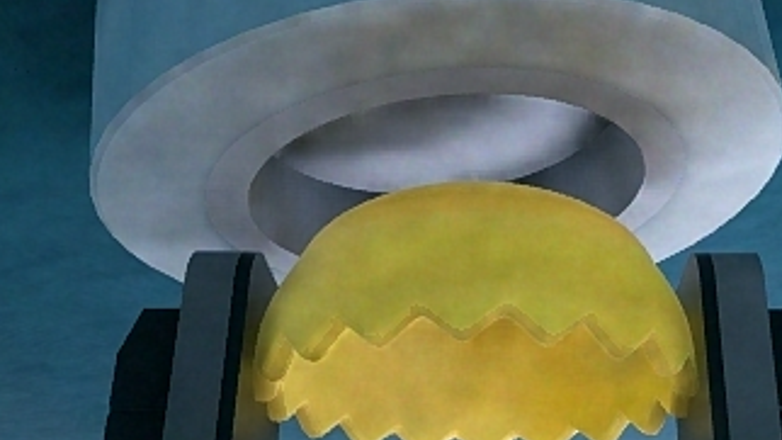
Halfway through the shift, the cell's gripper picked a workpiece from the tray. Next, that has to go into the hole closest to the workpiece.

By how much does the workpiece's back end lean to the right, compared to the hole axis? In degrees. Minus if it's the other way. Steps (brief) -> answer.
Leading end at (478,232)
20 mm back along its center line: (476,403)
If it were straight, that would be at (497,402)
The difference has a component of 21.4 px to the left
At about 9.38 px/mm, that's 21.4 / 9.38 = 2.3 mm
Its back end leans asin(2.3 / 20) = 7° that way, so its leading end points to the right
Answer: -7
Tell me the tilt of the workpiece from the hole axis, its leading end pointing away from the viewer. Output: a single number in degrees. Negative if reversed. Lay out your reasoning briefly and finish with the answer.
If it were straight, the workpiece would be seen about 66° from end-on
It's seen about 66° from end-on
Its back end leans 66 - 66 = 0°
Answer: 0
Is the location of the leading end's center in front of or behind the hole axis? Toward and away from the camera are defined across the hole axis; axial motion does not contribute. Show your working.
Leading end at (478,232), hole at (450,198)
Gap along the axis ≈ 5.9 mm
Pushed straight in, it lands at (472,186)
Its miss has a component of 9.5 px toward the viewer
Scale that way ≈ 3.79 px/mm
Offset = 9.5 / 3.79 = 2.5 mm
Answer: In front
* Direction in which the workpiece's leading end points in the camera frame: [0.00, -0.91, 0.42]
